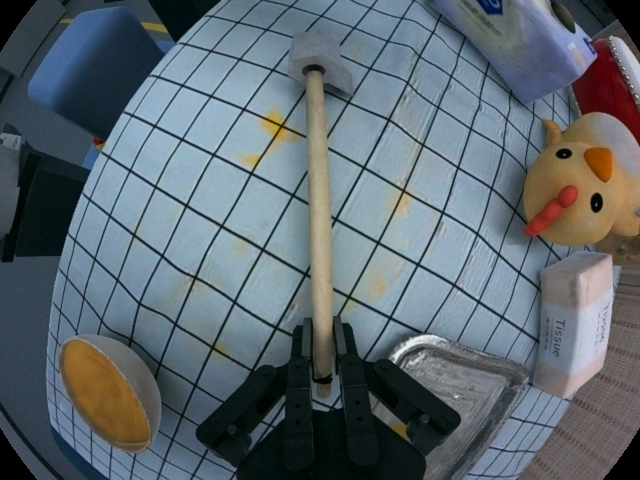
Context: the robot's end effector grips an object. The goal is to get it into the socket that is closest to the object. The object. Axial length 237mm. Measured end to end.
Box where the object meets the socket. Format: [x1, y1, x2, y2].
[270, 60, 370, 160]
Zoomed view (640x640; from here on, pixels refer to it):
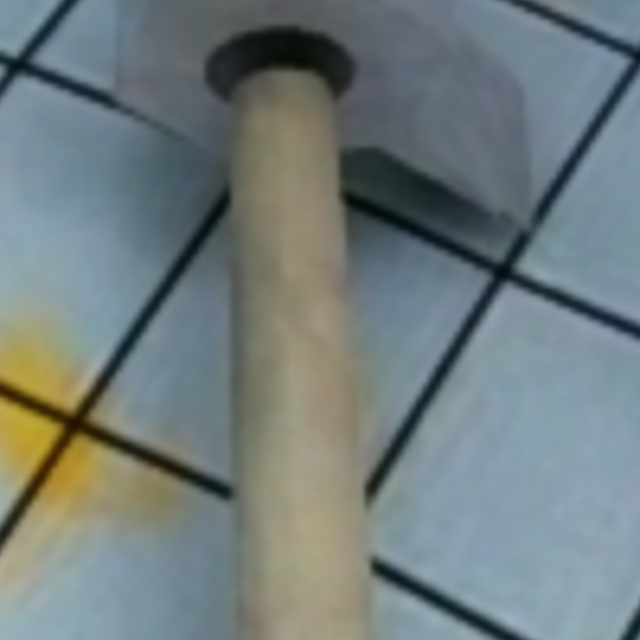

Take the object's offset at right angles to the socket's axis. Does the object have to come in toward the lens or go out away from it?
in

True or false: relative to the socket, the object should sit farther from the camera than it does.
False

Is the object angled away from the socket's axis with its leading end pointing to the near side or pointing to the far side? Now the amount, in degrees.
1 degree to the near side

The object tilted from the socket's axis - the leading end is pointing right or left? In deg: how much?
1 degree left

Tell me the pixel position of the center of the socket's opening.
[280, 72]

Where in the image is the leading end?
[281, 91]

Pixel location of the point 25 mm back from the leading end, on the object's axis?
[287, 260]

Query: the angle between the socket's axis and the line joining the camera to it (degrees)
51

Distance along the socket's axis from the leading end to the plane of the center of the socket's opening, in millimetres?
0 mm

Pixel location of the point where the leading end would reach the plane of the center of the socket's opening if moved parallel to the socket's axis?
[281, 90]

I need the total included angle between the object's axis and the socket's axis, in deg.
2
